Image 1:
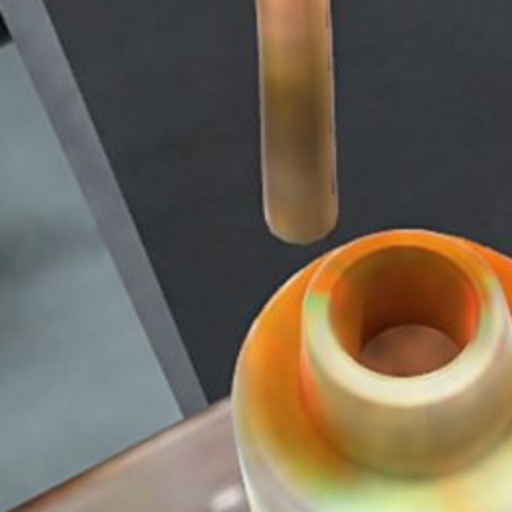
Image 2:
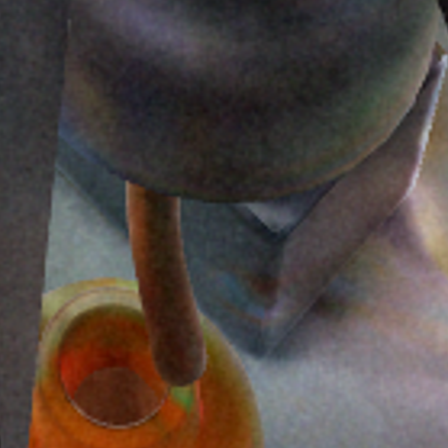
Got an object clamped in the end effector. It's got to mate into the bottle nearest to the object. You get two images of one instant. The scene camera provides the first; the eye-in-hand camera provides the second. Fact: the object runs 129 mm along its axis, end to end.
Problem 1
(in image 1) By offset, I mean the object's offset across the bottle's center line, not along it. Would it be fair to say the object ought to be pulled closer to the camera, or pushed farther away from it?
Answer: pulled
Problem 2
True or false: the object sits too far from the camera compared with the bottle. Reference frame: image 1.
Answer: True
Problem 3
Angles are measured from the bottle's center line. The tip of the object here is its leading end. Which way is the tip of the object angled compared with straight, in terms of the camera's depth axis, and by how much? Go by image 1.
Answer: Toward the camera, 4.5°
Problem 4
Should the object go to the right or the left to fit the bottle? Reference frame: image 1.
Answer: It should go to the right.
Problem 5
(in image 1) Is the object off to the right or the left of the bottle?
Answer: It's off to the left.
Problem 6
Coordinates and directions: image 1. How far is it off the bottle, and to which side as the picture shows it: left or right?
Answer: 8.0 mm to the left
